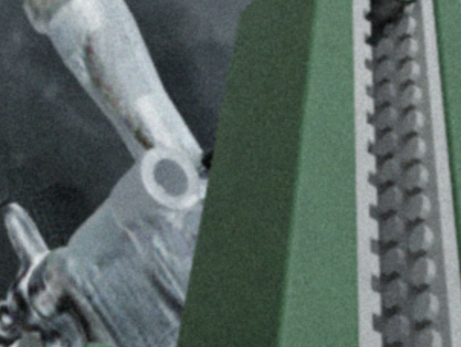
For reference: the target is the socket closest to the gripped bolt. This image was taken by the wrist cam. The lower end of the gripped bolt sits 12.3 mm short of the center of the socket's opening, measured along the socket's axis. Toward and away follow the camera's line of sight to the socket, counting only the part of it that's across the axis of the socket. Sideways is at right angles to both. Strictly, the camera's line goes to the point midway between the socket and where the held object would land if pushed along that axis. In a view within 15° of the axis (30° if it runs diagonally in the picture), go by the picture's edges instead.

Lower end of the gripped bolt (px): (214, 168)
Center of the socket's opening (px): (171, 176)
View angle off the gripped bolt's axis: 46°
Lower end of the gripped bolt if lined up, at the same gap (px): (207, 138)
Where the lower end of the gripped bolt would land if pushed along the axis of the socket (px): (177, 207)
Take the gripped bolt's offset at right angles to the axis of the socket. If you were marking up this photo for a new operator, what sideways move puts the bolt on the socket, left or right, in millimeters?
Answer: Left, 4.1 mm
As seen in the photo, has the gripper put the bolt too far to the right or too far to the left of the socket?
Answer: It has put it too far to the right.
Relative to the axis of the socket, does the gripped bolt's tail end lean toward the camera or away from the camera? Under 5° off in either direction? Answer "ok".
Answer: ok
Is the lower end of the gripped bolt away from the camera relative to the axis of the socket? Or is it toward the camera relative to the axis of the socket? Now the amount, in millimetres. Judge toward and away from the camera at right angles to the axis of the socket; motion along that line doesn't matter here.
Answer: Toward, 3.5 mm
